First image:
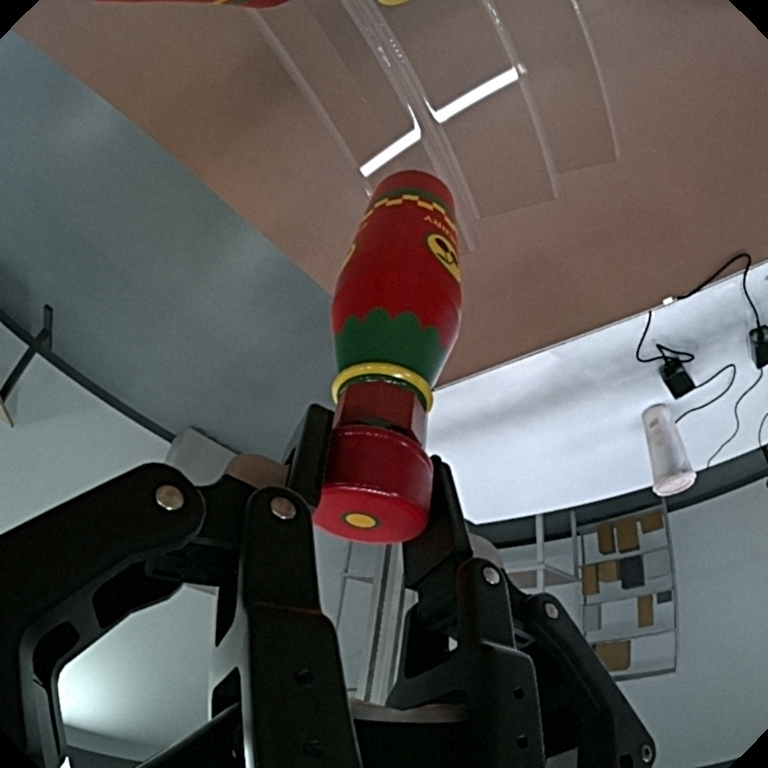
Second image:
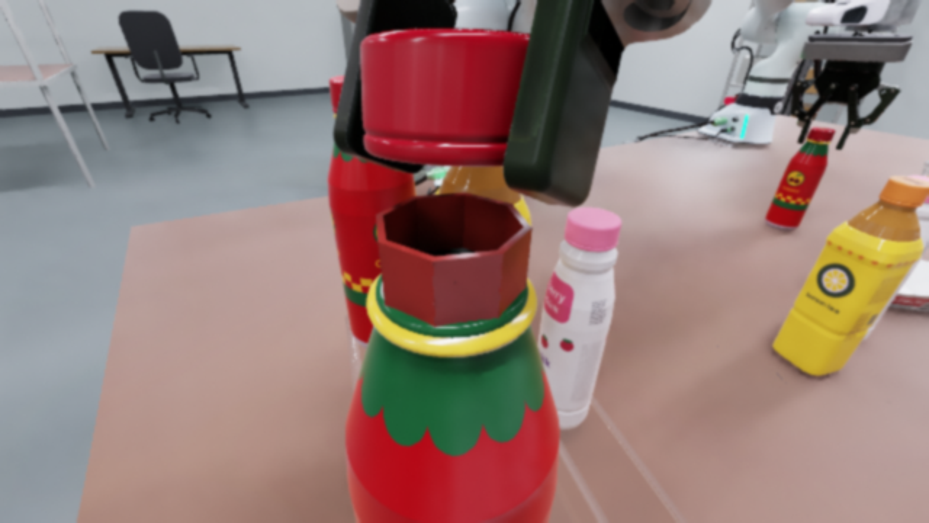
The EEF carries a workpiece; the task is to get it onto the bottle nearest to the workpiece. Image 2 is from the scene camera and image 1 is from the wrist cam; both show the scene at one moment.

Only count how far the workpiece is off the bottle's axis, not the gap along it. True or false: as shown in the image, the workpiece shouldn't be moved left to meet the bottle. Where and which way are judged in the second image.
False
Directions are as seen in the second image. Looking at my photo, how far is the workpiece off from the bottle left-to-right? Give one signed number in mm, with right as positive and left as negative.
+1.7 mm
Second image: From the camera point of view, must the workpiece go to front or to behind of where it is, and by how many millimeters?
To front, 6.6 mm
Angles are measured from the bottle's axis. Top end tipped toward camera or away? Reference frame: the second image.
away
